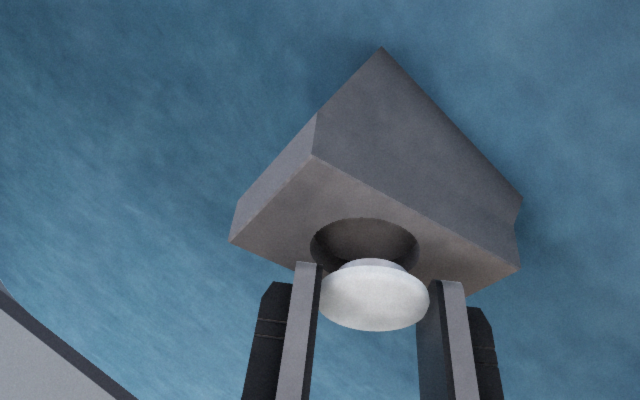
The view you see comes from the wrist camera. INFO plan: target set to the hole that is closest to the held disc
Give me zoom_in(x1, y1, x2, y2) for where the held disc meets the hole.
zoom_in(260, 130, 500, 370)
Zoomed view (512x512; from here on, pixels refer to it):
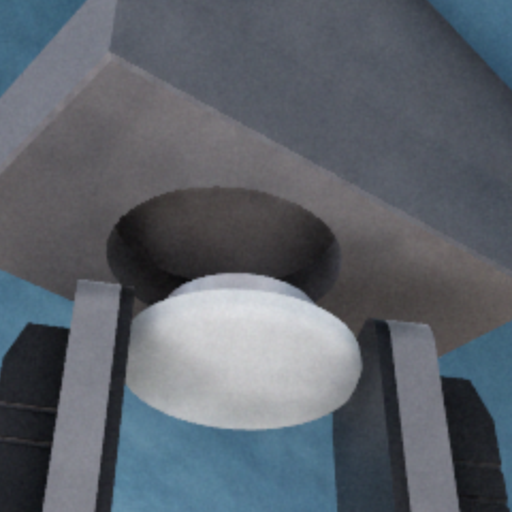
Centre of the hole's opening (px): (222, 260)
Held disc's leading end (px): (240, 316)
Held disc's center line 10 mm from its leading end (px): (238, 389)
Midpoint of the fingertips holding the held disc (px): (238, 389)
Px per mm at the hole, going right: 7.6
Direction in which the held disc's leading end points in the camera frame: [0.09, -0.77, 0.63]
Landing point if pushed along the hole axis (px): (242, 252)
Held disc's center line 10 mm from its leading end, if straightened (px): (237, 388)

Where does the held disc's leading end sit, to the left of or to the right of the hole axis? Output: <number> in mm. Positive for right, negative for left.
2.5

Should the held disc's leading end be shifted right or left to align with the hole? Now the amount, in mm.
Left, 2.5 mm

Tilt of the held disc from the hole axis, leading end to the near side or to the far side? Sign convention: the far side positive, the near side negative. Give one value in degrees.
-1.3

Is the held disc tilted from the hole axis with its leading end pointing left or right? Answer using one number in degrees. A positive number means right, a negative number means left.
-0.3

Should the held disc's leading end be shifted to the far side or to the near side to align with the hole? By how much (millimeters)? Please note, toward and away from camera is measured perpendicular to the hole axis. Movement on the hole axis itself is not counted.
Far side, 2.0 mm
